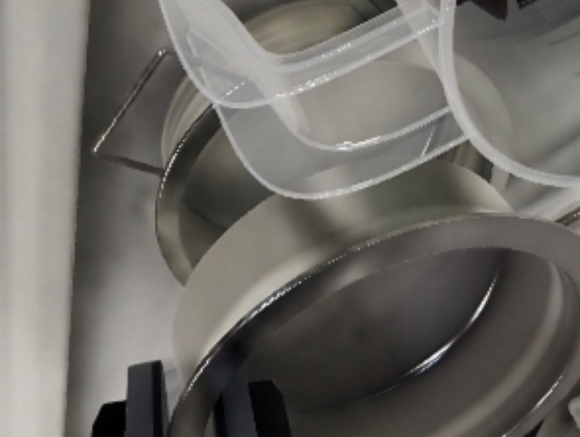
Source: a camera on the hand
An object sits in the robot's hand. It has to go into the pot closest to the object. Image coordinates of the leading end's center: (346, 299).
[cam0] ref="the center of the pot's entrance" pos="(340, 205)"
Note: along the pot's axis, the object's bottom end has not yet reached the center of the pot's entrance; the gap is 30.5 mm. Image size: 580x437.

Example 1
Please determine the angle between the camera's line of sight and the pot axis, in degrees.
45.8 deg

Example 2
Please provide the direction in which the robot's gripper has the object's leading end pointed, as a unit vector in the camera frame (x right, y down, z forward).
[-0.31, -0.63, 0.72]

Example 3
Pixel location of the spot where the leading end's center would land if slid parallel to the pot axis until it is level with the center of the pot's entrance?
(311, 214)

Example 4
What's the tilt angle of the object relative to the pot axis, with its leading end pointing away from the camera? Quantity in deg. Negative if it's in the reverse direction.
0.4

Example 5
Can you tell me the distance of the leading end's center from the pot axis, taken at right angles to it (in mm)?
8.2 mm
